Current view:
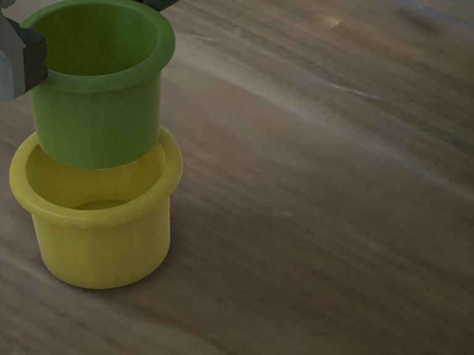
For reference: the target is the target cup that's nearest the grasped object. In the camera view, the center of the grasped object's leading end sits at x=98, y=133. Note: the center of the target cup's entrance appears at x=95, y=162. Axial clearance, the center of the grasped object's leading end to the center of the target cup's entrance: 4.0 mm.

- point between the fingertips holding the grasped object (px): x=86, y=44
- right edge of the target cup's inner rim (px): x=165, y=154
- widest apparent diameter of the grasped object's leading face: 123 px
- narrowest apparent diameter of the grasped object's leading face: 71 px
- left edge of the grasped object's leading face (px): x=37, y=138
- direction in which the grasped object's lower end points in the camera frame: [0.01, 0.79, 0.61]
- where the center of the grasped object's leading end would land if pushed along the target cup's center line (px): x=99, y=143
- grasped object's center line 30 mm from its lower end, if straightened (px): x=89, y=58
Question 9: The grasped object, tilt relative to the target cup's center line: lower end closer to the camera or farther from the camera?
closer
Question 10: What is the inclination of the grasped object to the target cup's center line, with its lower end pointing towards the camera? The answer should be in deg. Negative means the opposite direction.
3
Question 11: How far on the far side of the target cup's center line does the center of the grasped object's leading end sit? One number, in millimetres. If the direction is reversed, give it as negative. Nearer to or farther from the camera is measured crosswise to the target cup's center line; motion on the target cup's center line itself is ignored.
9.5
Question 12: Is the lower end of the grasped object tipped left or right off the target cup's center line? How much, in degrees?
left, 2°
